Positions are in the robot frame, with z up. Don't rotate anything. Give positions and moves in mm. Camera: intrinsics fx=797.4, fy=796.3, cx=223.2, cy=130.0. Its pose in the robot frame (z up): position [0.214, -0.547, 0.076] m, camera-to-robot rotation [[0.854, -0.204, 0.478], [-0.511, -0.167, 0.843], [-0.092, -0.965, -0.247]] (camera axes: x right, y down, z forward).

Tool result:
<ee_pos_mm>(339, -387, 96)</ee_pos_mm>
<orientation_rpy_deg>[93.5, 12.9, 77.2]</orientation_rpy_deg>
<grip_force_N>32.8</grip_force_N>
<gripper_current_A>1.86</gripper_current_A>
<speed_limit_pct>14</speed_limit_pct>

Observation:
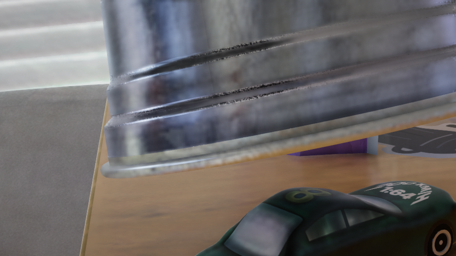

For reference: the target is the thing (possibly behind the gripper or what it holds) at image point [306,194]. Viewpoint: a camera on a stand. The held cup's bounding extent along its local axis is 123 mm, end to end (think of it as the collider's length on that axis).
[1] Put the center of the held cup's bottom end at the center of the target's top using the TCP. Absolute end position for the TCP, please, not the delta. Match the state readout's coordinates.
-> (337, -389, 82)
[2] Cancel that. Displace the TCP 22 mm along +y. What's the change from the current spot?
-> (0, 22, 0)
